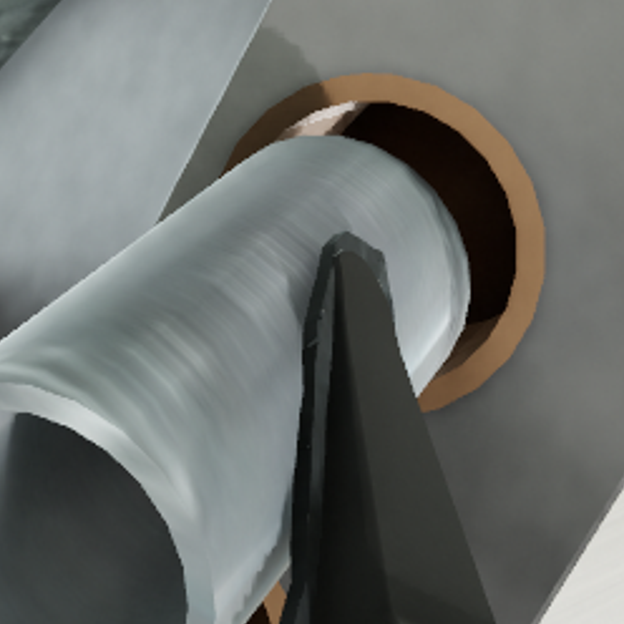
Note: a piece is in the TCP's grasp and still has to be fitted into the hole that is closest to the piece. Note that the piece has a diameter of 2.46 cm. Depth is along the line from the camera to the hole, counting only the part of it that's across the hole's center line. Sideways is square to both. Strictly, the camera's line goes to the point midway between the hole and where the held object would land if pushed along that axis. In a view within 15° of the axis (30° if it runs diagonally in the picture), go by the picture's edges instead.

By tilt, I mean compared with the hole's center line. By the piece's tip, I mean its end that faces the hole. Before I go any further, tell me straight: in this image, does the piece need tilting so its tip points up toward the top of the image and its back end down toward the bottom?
No
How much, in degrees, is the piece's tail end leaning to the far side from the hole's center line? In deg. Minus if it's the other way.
11
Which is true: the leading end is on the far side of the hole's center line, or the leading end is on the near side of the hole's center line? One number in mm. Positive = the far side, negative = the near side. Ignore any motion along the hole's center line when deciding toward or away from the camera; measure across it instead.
0.4
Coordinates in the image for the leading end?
[334, 270]
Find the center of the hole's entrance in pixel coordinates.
[371, 247]
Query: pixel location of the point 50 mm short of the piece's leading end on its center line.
[57, 542]
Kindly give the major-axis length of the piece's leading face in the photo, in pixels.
283 px
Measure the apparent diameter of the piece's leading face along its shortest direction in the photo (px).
246 px
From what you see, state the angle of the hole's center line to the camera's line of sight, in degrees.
16°
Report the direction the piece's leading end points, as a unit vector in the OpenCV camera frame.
[0.39, -0.30, 0.87]
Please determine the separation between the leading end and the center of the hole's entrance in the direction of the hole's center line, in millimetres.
12.3 mm
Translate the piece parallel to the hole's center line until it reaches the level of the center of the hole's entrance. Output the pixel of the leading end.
[367, 249]
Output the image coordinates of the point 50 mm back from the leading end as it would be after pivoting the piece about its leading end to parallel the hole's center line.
[121, 400]
